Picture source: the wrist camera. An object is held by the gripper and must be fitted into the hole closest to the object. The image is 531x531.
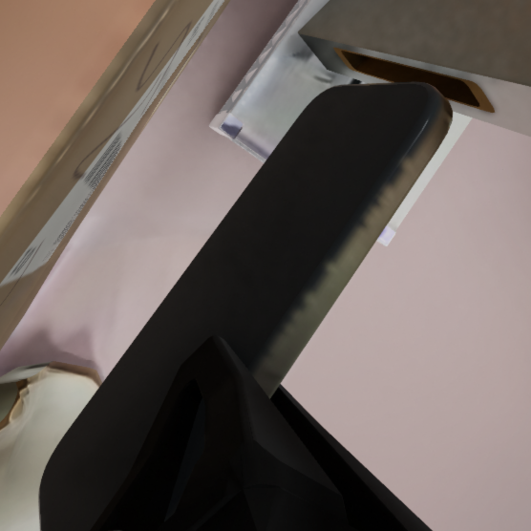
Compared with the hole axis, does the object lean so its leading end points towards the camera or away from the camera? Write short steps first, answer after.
If it were straight, the object would be seen about 75° from end-on
It's seen about 69° from end-on
Its tail end leans 75 - 69 = 6° towards the camera, so its leading end points away from the camera
Answer: away
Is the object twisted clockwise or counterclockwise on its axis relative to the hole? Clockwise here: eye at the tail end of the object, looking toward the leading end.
counterclockwise
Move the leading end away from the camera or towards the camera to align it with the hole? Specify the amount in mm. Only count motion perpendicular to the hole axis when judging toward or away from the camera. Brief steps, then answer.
Leading end at [384, 90], hole at [400, 74]
Gap along the axis ≈ 9.5 mm
Pushed straight in, it lands at [404, 70]
Its miss has a component of 6.3 px towards the camera
Scale that way ≈ 0.94 px/mm
Offset = 6.3 / 0.94 = 6.7 mm
Answer: away, 6.7 mm
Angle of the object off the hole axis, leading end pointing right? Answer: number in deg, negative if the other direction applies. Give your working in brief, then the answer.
Leading end at [384, 90]
50 mm back along its center line: [296, 215]
If it were straight, that would be at [276, 200]
The difference has a component of 24.0 px right
At about 3.18 px/mm, that's 24.0 / 3.18 = 7.5 mm
Its tail end leans asin(7.5 / 50) = 9° that way, so its leading end points left
Answer: -9
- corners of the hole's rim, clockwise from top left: [339, 49], [464, 81], [482, 108], [355, 70]
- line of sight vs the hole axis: 73°
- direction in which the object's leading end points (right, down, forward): [0.57, -0.80, 0.19]
